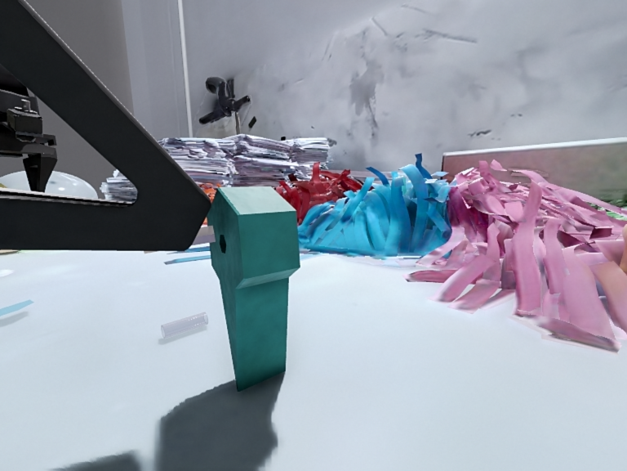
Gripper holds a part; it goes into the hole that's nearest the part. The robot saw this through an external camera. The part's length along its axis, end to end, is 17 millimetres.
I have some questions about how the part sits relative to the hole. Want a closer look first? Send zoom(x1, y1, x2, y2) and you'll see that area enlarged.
zoom(150, 170, 250, 270)
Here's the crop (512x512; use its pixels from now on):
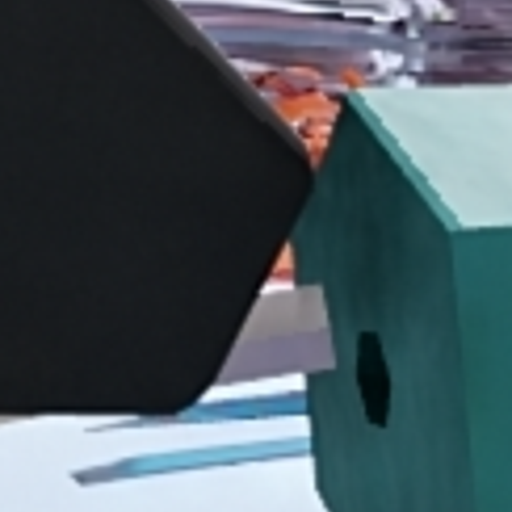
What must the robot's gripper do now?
Swing the part's tail end 3 degrees up in the image and 14 degrees toward the camera, pivoting on its leading end. Move the part 3 mm down in the image and 1 mm away from the camera. Then push it straight in.
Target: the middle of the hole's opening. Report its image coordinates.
(372, 378)
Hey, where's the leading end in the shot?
(327, 325)
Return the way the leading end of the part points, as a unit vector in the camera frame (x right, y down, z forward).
[0.92, -0.17, 0.36]
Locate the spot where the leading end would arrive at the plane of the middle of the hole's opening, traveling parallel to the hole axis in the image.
(371, 320)
